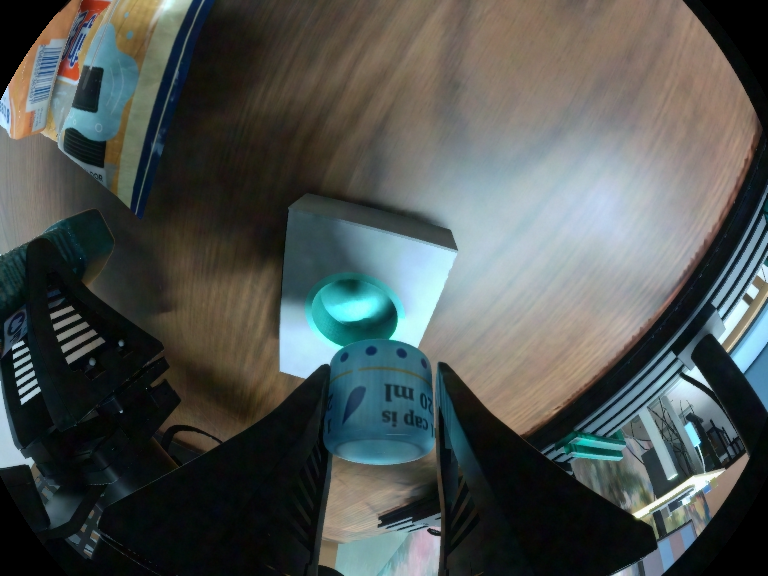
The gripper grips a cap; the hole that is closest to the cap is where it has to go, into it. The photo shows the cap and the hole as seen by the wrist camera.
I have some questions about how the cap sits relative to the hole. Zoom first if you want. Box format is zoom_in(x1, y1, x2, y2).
zoom_in(240, 240, 520, 520)
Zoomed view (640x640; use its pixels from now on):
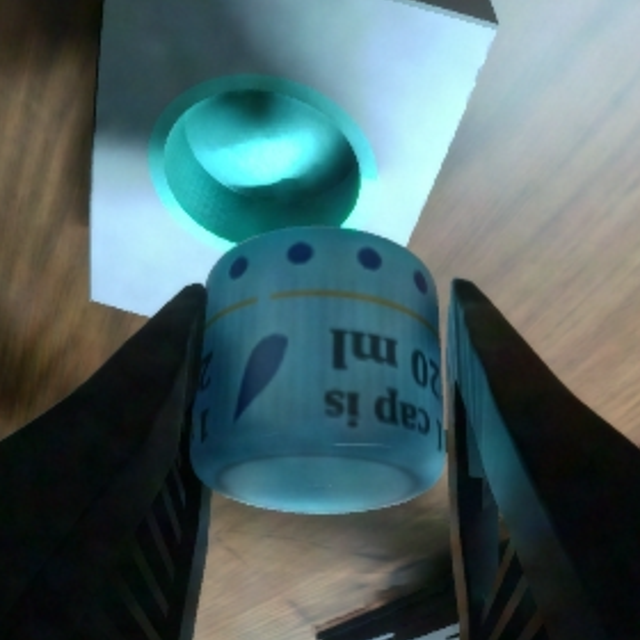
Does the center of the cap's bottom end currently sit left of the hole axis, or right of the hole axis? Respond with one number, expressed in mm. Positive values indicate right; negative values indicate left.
+13.5
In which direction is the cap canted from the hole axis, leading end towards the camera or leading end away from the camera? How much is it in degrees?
Towards, 8°
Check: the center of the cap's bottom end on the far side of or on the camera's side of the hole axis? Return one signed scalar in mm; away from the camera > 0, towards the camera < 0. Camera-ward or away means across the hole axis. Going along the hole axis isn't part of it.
-3.7
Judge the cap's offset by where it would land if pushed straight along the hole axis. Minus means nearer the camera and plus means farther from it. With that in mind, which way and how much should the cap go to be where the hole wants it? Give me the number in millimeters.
+3.7 mm
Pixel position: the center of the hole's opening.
(260, 176)
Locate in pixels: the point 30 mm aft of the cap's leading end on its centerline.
(316, 486)
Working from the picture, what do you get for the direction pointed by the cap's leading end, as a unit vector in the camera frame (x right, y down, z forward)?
[0.01, -0.65, 0.76]
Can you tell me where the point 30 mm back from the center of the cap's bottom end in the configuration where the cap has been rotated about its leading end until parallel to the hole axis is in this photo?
(298, 471)
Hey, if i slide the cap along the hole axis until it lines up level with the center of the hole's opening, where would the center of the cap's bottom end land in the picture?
(335, 175)
